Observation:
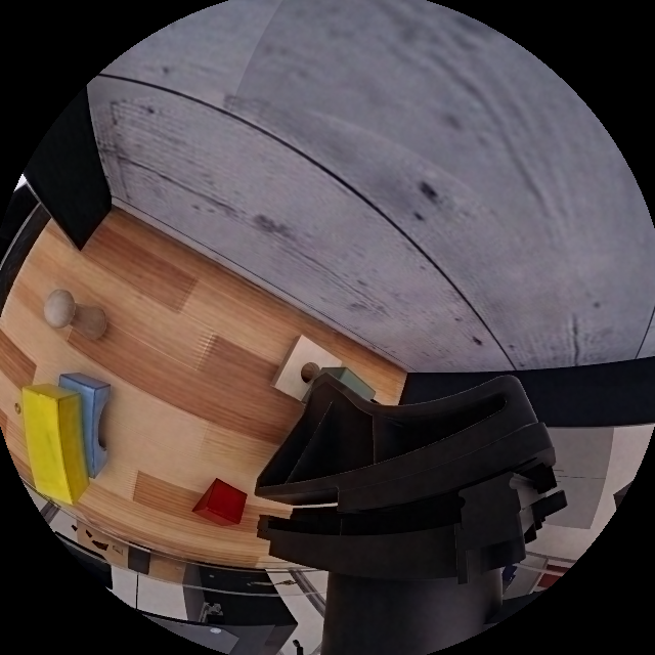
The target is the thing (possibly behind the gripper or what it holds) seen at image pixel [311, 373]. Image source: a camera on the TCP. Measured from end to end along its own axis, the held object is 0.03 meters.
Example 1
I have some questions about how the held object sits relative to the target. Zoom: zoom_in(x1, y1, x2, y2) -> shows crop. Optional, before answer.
zoom_in(190, 260, 400, 470)
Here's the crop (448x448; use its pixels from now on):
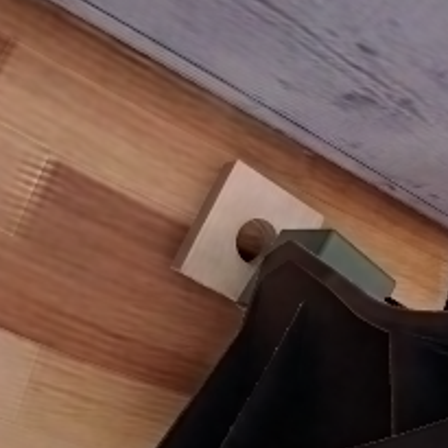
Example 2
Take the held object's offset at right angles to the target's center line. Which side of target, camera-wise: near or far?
Far.
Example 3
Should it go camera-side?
Yes.
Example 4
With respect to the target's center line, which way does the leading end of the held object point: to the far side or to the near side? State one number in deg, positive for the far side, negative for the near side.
0
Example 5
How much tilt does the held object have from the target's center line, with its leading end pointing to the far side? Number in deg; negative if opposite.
0
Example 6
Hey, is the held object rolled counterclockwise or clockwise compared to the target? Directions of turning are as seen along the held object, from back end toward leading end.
Clockwise
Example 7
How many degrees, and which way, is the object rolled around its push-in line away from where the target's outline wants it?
8° clockwise.
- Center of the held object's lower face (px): [290, 289]
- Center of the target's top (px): [258, 242]
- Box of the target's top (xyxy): [180, 158, 325, 320]
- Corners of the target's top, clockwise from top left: [237, 158], [325, 215], [278, 320], [180, 270]
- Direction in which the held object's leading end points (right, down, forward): [-0.51, 0.14, 0.85]
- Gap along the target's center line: 19.0 mm
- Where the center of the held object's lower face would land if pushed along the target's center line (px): [263, 282]
